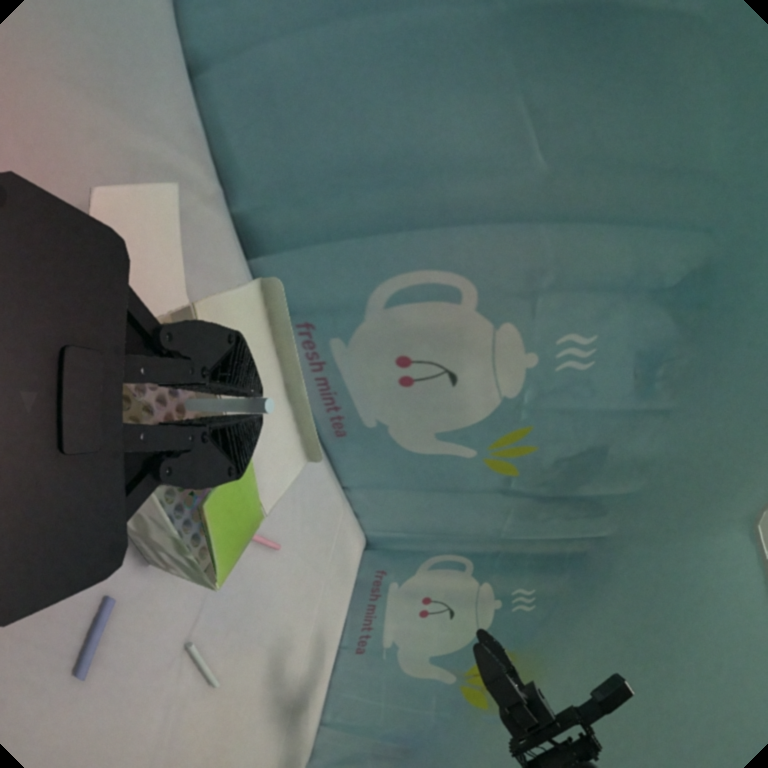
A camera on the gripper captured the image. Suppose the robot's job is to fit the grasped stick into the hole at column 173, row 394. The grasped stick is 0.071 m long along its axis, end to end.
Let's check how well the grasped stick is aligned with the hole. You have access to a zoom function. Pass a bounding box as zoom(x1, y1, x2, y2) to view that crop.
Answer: zoom(140, 350, 240, 450)
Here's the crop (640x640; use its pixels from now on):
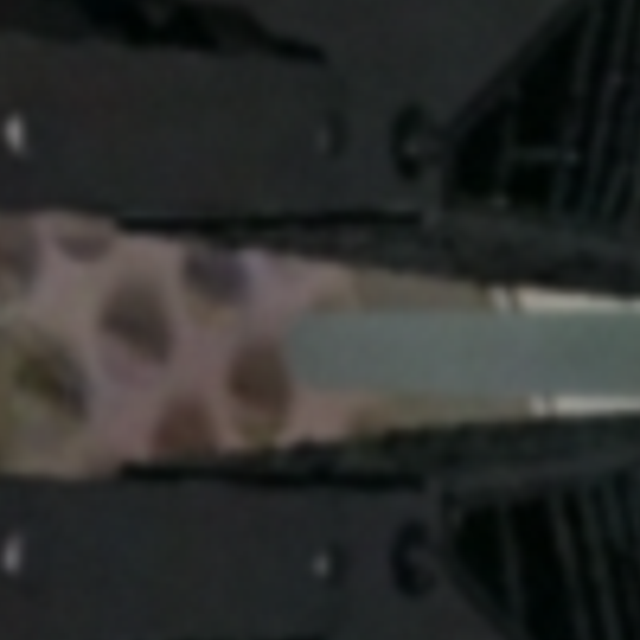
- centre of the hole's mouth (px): (212, 286)
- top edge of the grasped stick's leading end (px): (310, 312)
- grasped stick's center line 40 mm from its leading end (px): (576, 354)
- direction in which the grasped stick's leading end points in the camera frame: [-0.94, 0.03, 0.34]
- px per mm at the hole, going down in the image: 10.1
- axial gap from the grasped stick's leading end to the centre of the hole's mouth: 2.4 mm
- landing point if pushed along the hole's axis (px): (294, 350)
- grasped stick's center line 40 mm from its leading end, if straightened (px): (599, 355)
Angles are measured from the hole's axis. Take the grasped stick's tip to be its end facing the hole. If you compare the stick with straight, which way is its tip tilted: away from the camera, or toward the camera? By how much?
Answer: Away from the camera, 5 degrees
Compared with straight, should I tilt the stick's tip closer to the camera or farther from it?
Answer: Closer to the camera.
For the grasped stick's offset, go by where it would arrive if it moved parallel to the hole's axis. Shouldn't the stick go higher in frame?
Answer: Yes
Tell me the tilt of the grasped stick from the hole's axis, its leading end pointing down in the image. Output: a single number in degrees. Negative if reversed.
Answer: 0
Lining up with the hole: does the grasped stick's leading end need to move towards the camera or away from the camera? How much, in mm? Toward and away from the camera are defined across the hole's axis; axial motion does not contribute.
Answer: towards, 12.0 mm
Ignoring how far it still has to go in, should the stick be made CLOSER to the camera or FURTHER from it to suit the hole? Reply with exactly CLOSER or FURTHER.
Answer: CLOSER
